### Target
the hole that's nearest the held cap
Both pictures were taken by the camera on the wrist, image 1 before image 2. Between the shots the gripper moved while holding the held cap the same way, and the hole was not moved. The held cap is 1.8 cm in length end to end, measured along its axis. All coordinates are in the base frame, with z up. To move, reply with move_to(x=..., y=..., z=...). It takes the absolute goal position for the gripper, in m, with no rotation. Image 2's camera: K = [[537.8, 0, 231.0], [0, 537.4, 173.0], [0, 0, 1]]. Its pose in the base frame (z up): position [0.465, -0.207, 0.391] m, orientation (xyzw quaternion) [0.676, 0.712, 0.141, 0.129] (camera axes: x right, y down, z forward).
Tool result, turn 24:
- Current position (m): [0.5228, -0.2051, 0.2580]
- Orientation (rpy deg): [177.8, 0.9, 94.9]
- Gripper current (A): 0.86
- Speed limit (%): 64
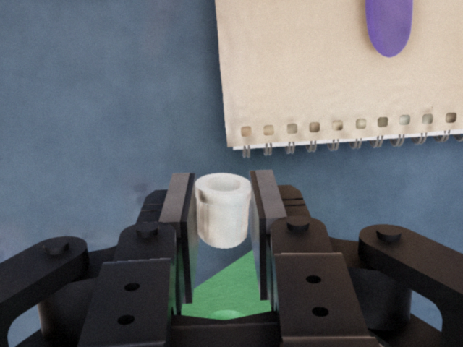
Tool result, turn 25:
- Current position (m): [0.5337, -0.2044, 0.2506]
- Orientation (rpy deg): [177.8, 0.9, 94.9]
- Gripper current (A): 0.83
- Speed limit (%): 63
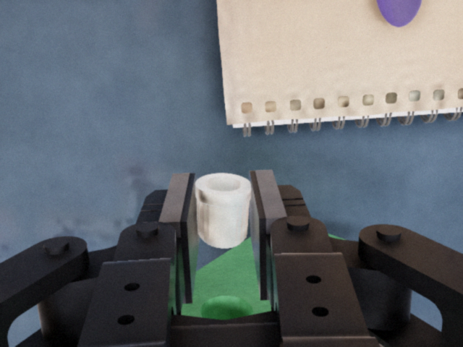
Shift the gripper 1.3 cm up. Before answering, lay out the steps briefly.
Now at [0.5337, -0.2044, 0.2506]
Move by [0.0000, 0.0000, 0.0130]
x: 0.5337 + 0.0000 = 0.5337
y: -0.2044 + 0.0000 = -0.2044
z: 0.2506 + 0.0130 = 0.2636
=> move_to(x=0.5337, y=-0.2044, z=0.2636)
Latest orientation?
[177.8, 0.9, 94.9]
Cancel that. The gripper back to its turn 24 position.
move_to(x=0.5228, y=-0.2051, z=0.2580)
